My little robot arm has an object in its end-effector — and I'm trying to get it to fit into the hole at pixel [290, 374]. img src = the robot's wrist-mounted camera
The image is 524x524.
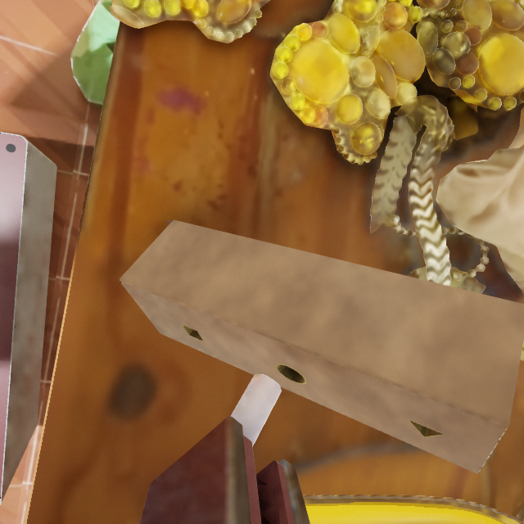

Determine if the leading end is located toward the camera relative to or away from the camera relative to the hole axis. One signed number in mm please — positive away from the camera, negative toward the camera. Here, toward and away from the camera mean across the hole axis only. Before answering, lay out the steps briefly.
Leading end at (268, 381), hole at (290, 374)
Gap along the axis ≈ 8.4 mm
Pushed straight in, it lands at (284, 351)
Its miss has a component of 16.7 px toward the camera
Scale that way ≈ 1.36 px/mm
Offset = 16.7 / 1.36 = 12.3 mm
=> -12.3
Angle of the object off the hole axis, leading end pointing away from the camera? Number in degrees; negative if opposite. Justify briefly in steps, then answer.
If it were straight, the object would be seen about 73° from end-on
It's seen about 73° from end-on
Its rear end leans 73 - 73 = 0°
=> 0
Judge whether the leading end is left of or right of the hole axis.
Left
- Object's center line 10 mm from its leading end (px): (246, 420)
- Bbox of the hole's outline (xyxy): [276, 364, 304, 383]
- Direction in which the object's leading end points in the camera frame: [0.49, -0.71, 0.51]
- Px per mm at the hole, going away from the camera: 1.2
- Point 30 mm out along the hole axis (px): (232, 486)
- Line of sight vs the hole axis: 71°
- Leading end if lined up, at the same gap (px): (276, 402)
